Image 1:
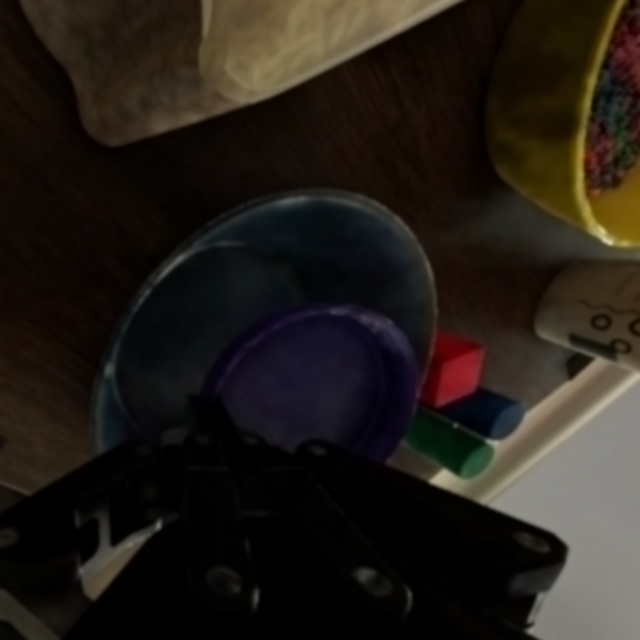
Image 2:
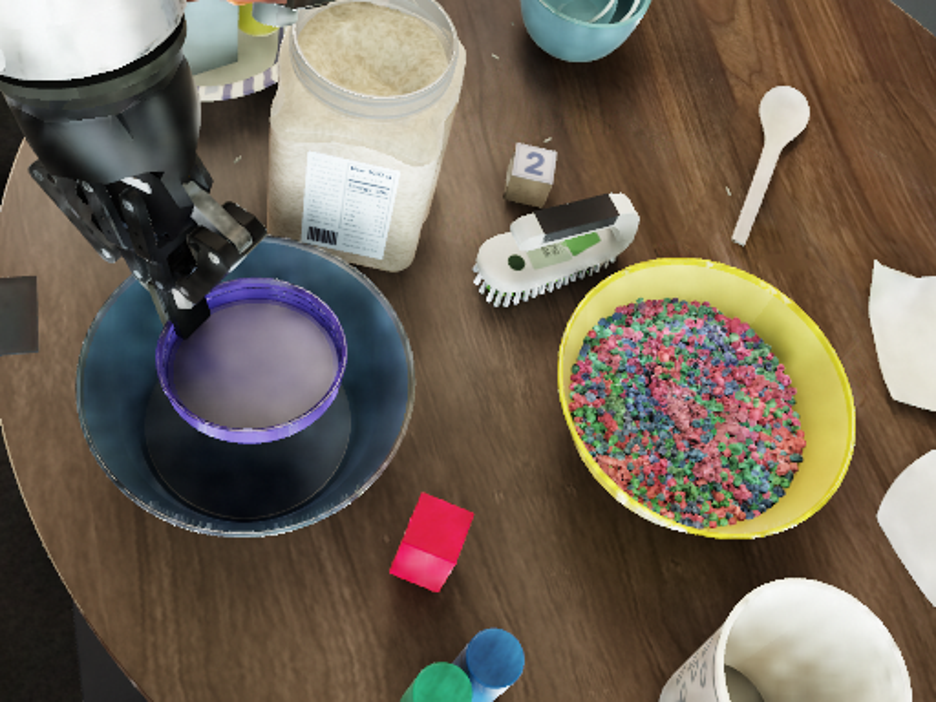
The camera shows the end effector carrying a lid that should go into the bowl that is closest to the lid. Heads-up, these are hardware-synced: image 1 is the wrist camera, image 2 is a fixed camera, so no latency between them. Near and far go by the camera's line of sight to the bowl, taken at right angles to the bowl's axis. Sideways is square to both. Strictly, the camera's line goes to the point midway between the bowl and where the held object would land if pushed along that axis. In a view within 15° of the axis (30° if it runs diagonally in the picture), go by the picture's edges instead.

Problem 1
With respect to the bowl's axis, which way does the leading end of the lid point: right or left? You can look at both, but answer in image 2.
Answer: Right
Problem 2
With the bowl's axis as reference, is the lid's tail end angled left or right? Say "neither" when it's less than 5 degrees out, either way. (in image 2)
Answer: neither
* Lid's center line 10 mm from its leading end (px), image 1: [305, 416]
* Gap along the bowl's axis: 9.1 mm
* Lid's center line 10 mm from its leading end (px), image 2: [253, 357]
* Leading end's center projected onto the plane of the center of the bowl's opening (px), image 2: [254, 375]
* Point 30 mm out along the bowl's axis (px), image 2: [249, 349]
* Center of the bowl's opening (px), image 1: [275, 401]
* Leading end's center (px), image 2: [254, 368]
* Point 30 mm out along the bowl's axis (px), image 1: [320, 434]
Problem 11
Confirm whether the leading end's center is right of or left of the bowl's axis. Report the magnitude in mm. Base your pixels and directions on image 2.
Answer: 2.6 mm right
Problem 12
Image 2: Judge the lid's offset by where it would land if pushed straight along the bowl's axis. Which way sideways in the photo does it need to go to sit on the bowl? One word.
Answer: left
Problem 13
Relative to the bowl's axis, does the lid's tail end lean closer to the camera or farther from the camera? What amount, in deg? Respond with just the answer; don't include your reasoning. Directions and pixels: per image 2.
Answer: 7 degrees farther
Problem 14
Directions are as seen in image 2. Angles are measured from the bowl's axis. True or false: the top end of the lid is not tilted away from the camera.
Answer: False
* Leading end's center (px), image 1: [292, 406]
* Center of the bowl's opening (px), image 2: [249, 376]
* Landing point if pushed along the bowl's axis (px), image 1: [279, 397]
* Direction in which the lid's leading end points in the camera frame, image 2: [-0.10, 0.56, 0.82]
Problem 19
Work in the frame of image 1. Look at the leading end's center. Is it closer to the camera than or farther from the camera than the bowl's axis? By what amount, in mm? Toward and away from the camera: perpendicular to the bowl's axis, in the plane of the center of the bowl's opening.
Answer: 0.5 mm farther
